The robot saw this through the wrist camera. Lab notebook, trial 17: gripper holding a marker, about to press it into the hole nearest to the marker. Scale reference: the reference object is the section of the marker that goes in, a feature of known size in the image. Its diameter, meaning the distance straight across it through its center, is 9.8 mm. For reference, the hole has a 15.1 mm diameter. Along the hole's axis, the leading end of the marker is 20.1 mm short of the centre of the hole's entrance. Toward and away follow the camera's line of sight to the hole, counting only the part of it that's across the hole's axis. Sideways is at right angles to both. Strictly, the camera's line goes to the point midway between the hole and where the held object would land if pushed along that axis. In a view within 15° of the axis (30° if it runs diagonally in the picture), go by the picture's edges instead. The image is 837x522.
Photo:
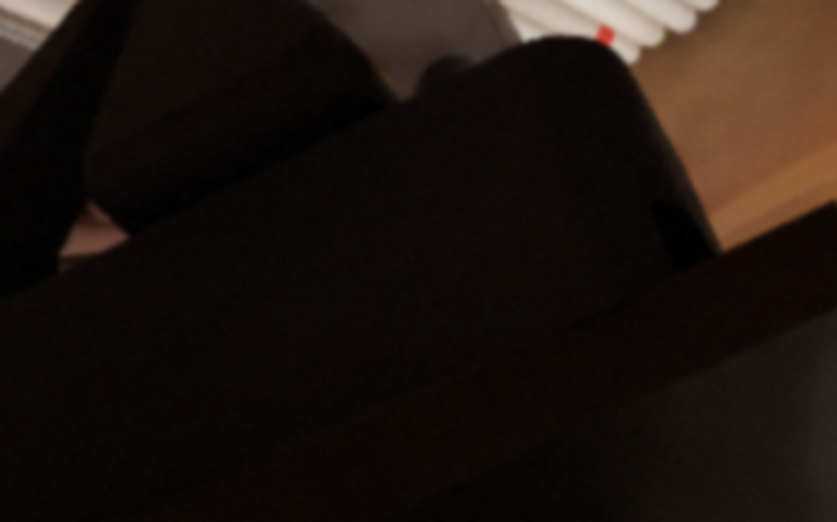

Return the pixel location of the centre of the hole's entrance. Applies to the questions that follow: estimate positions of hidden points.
x=454, y=98

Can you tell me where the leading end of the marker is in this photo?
x=364, y=92

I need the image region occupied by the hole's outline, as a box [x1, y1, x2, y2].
[412, 54, 497, 143]

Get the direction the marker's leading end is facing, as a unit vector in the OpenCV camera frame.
[0.29, 0.31, 0.91]

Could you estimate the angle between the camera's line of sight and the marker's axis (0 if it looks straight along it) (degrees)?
27°

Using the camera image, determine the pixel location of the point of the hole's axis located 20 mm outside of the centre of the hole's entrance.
x=406, y=71

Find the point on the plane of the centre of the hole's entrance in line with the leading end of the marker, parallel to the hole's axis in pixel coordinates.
x=415, y=118

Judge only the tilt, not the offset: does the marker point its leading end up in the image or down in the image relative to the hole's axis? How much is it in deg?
Hard to tell from this view: probably between 4° up and 27° down. A closer look or another angle would help.

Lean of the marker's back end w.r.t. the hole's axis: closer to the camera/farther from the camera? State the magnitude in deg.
Can't tell exactly from this view: probably between 28° closer and 3° farther. A closer look or another angle would help.

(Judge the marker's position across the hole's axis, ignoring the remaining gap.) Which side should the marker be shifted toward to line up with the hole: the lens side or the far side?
the lens side
